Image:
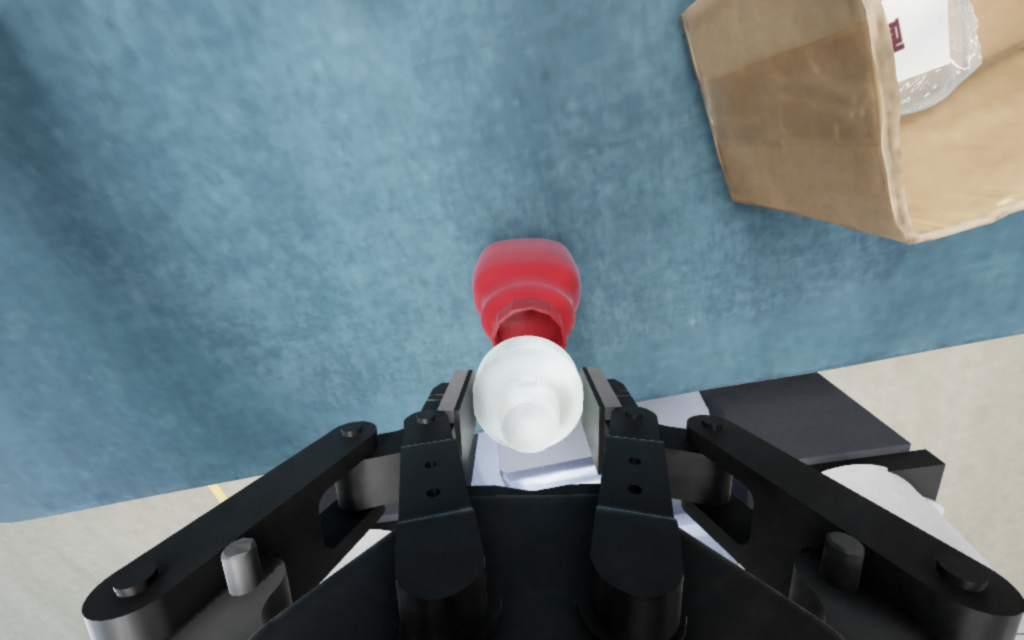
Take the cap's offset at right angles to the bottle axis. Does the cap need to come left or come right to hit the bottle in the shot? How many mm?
Right, 1.7 mm

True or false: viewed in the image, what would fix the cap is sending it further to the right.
True

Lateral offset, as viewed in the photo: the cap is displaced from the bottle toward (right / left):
Left

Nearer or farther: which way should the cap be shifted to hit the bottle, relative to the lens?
Nearer

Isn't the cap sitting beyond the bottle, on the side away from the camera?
Yes

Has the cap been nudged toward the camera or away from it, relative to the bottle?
Away from it

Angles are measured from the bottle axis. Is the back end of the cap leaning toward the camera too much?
Yes

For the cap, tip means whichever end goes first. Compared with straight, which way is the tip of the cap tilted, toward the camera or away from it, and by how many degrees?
Away from the camera, 10°

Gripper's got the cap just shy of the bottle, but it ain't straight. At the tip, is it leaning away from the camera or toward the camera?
Away
